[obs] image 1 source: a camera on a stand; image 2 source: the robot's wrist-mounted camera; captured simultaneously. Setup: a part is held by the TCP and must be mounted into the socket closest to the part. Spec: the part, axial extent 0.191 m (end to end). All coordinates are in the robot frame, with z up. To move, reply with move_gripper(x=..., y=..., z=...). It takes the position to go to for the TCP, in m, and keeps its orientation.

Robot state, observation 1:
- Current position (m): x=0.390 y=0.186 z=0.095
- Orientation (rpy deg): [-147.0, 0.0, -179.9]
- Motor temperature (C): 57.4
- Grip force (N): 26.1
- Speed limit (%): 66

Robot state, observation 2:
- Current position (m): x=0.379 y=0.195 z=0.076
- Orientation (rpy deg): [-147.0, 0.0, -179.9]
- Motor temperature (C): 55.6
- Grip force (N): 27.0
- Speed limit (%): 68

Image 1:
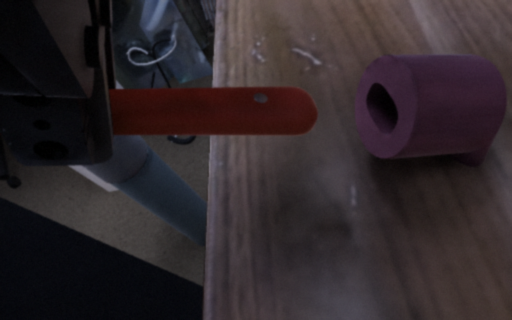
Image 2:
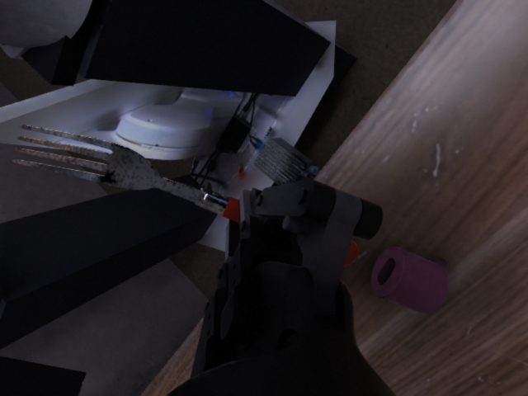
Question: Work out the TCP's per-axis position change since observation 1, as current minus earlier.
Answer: x=-0.011 y=0.009 z=-0.019

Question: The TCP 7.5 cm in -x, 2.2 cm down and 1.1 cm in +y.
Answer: move_gripper(x=0.304, y=0.206, z=0.054)

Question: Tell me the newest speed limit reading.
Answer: 68%
